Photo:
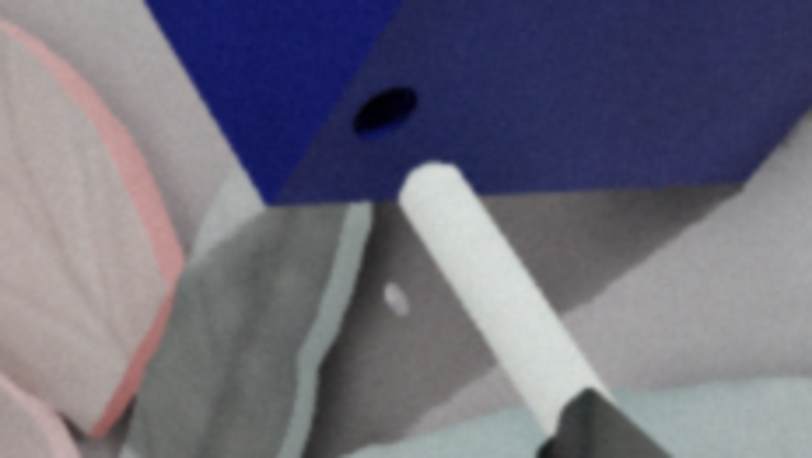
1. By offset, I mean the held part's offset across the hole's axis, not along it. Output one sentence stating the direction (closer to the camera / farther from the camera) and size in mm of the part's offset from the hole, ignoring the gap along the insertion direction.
The part is 2.2 mm farther from the camera.

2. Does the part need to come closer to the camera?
Yes.

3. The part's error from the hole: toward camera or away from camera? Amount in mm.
Away from camera, 2.2 mm.
